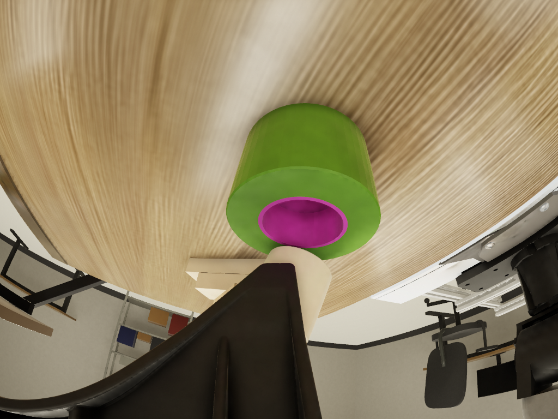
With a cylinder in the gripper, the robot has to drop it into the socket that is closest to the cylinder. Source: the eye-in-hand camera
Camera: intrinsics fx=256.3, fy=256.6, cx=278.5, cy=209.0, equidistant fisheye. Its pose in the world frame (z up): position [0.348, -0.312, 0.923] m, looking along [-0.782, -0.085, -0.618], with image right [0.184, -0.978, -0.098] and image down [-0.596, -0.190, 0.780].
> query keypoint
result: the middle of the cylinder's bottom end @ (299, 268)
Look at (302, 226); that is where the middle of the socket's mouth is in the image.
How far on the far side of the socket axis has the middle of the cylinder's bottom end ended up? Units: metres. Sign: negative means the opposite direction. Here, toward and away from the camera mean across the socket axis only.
+0.0214
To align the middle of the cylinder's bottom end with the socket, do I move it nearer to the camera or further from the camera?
nearer
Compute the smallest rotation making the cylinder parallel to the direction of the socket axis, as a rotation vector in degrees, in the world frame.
[19, -3, 0]
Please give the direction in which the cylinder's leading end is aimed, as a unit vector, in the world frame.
[-0.06, -0.32, -0.94]
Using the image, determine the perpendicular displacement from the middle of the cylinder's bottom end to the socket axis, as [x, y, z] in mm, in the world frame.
[20.9, 4.6, 0.0]
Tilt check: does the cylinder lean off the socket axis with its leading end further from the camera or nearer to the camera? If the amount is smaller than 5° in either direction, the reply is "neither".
further
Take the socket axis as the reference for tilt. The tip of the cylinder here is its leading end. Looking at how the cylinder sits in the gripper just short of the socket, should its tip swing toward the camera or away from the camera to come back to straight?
Its tip should swing 7.9° toward the camera.
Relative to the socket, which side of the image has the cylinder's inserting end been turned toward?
Right
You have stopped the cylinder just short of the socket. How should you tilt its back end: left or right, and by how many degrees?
Right, 17.5°
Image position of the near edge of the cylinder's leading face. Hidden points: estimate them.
(302, 247)
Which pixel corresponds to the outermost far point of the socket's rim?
(301, 246)
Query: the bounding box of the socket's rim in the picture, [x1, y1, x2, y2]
[262, 199, 343, 246]
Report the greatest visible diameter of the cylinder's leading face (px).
67 px
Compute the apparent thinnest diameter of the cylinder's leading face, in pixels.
35 px
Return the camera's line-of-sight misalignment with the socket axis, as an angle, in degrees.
55.1°
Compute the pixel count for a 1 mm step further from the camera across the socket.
1.5
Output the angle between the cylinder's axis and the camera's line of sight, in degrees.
58.3°
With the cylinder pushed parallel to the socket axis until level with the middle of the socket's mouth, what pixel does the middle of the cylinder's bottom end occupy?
(300, 253)
